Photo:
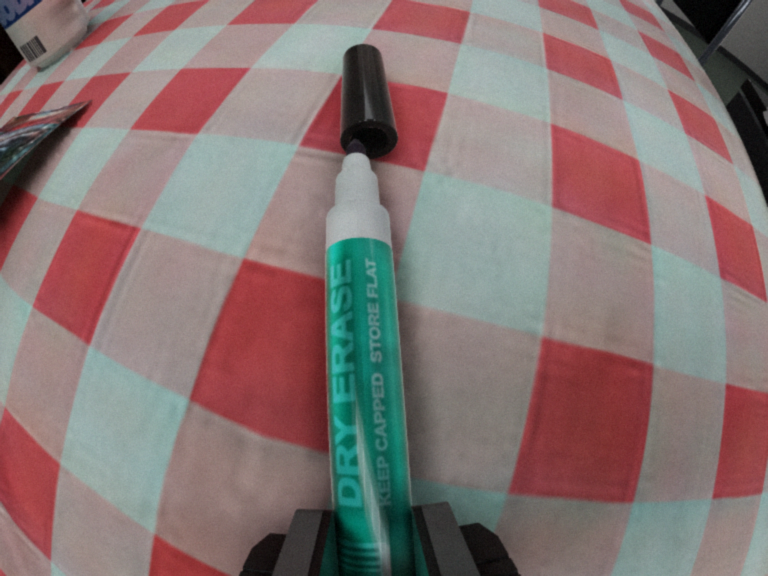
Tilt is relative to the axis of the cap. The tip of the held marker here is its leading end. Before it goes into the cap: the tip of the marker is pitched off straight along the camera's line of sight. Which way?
Away from the lens
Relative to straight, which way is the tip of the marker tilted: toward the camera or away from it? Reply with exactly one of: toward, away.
away
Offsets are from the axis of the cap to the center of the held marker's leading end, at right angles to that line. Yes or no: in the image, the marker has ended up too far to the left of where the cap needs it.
Yes
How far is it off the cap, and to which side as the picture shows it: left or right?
4 mm to the left
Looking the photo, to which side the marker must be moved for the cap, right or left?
Right
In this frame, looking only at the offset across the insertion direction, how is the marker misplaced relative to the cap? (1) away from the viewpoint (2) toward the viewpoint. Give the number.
2
